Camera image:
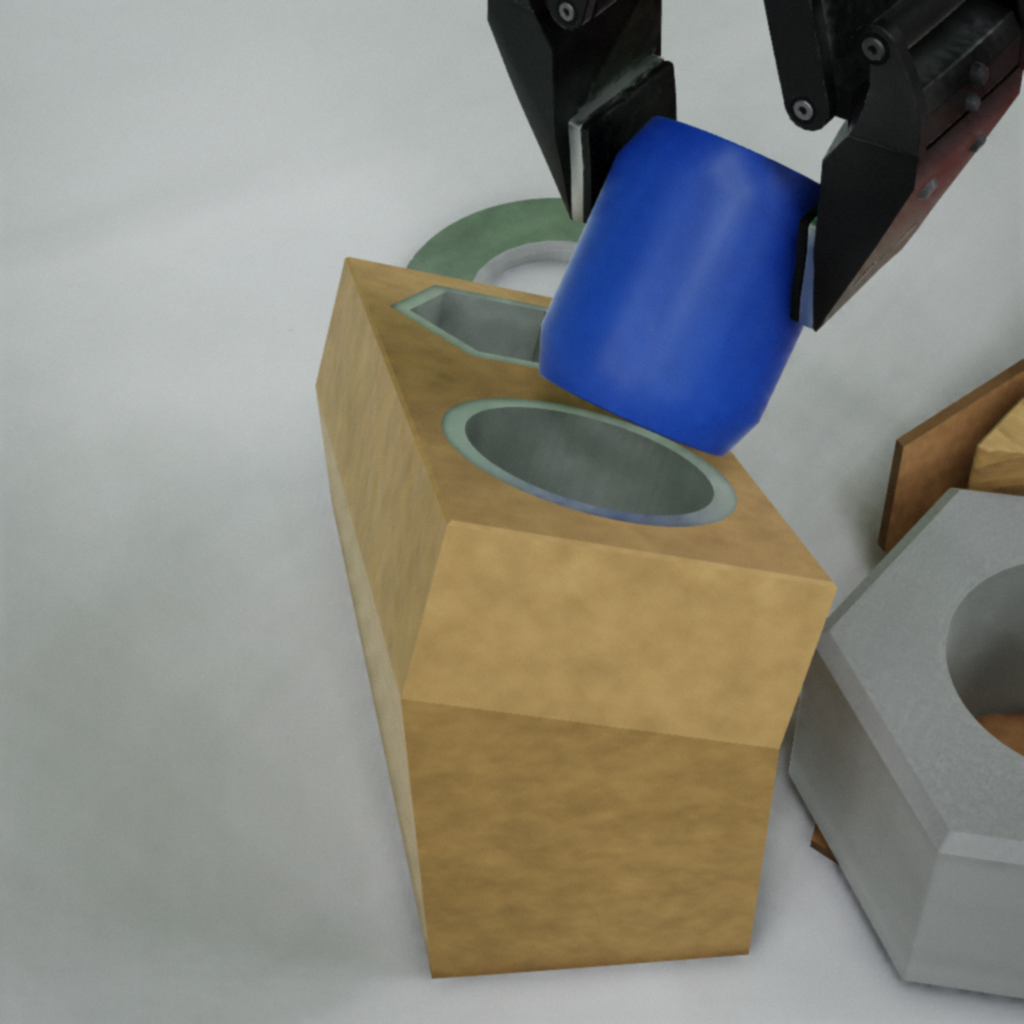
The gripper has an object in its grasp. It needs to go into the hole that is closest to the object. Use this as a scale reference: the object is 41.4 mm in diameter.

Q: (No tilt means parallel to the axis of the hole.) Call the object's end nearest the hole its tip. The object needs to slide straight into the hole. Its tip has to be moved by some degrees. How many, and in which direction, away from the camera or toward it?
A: 13 degrees, away from the camera.
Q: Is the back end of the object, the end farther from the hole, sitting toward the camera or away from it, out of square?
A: Away from it
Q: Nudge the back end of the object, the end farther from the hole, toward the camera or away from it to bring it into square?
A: Toward the camera
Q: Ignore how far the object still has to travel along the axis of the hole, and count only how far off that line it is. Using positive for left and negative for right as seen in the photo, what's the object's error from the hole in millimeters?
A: -4.6 mm
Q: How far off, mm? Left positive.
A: -4.6 mm
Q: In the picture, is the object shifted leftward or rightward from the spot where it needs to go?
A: It's shifted rightward.
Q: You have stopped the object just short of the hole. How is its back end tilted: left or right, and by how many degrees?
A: Right, 8°
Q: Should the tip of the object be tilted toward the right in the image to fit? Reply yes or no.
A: yes
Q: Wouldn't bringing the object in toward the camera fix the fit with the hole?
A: Yes
